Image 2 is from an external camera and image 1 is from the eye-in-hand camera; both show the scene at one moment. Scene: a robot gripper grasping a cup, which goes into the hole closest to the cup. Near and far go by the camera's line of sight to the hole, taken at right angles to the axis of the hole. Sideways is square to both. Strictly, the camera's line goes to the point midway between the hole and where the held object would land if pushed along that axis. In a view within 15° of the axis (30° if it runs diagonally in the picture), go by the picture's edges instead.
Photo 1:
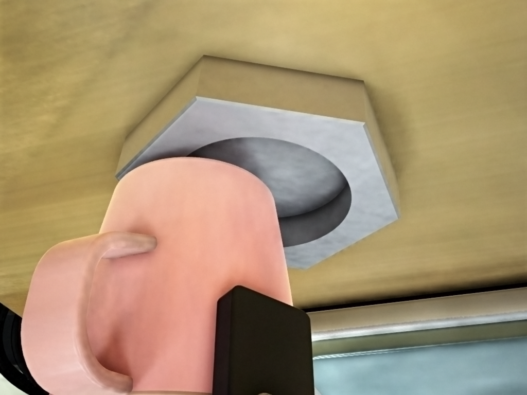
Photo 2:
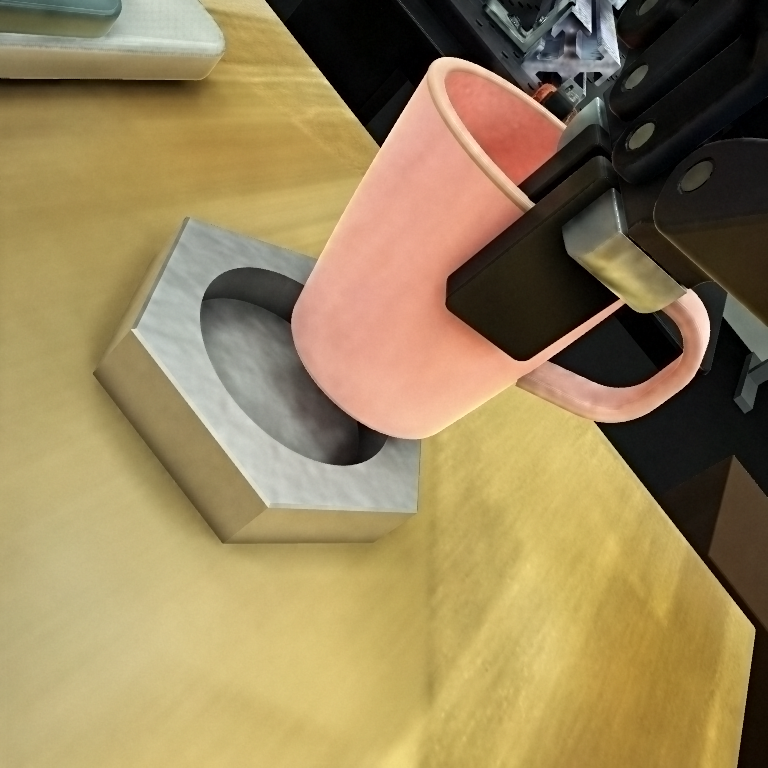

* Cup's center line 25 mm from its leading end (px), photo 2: (431, 296)
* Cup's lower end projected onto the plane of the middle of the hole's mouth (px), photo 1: (197, 190)
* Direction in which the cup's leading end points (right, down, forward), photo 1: [0.01, -0.85, 0.53]
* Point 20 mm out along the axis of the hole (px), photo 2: (357, 311)
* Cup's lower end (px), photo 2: (370, 364)
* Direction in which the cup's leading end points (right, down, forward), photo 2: [-0.58, 0.61, 0.54]
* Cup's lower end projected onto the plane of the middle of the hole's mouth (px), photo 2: (360, 372)
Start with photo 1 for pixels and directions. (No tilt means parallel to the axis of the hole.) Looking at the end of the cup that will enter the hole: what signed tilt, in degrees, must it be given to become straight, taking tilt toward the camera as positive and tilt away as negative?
-4°
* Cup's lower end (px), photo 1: (195, 200)
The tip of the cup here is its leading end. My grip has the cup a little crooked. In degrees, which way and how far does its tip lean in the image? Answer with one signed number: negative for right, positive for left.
4°
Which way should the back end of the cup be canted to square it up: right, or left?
It should be canted left.
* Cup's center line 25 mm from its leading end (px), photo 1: (189, 277)
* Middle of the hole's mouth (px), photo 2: (302, 362)
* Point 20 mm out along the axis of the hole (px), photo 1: (254, 254)
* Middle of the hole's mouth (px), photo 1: (260, 198)
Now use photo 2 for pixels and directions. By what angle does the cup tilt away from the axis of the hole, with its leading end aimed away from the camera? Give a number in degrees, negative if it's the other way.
+1
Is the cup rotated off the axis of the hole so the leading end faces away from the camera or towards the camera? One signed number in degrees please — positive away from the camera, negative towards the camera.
+1
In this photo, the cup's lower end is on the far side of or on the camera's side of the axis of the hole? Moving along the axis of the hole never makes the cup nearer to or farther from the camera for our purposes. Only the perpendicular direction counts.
Far side
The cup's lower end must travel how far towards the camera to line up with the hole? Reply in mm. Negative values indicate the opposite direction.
+15.7
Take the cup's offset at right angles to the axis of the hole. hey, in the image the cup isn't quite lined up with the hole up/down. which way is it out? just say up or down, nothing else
down
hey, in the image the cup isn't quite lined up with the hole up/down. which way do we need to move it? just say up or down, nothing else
up
